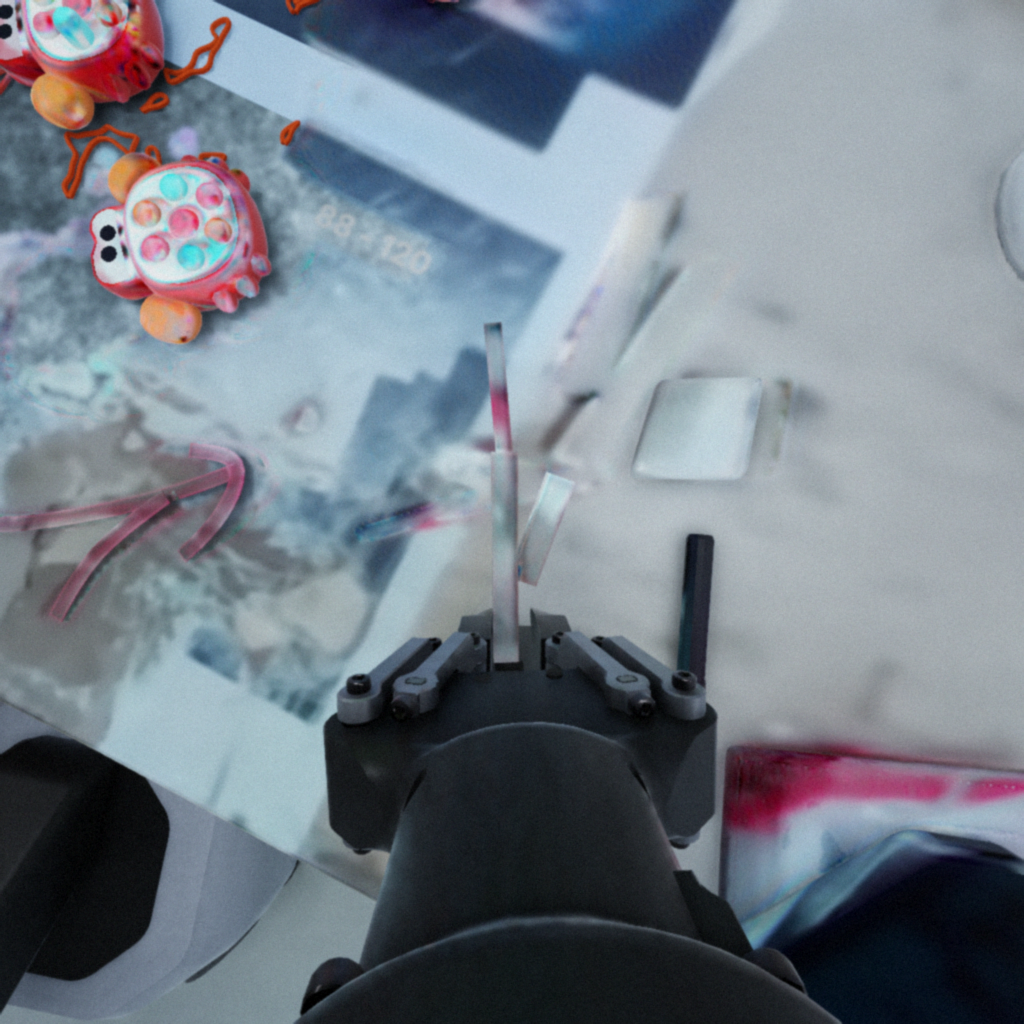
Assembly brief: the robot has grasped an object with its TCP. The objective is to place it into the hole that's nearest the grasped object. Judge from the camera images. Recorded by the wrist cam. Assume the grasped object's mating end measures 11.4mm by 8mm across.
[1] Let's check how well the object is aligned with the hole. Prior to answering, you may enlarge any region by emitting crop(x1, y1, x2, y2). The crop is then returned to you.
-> crop(440, 570, 570, 700)
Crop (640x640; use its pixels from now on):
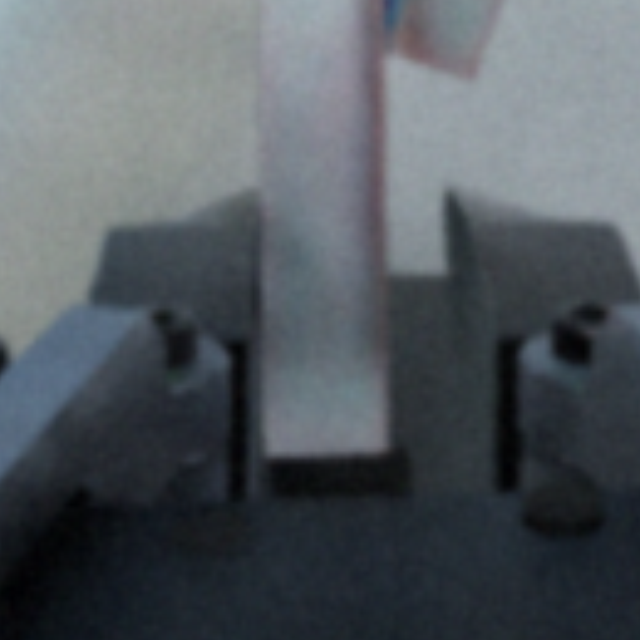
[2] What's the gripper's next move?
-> Tilt the object's tail end 4 degrees right and 10 degrees closer to the camera, pivoting on its leading end. Move the object 1.9 mm right. Then guide it straight in.
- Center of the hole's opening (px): (341, 482)
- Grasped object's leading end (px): (323, 435)
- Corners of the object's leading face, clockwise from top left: (261, 418), (380, 411), (387, 453), (264, 460)
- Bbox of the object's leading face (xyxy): [261, 411, 387, 460]
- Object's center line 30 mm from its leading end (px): (314, 122)
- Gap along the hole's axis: 5.5 mm
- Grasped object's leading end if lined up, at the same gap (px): (344, 433)
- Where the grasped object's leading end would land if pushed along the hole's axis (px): (320, 484)
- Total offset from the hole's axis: 1.9 mm
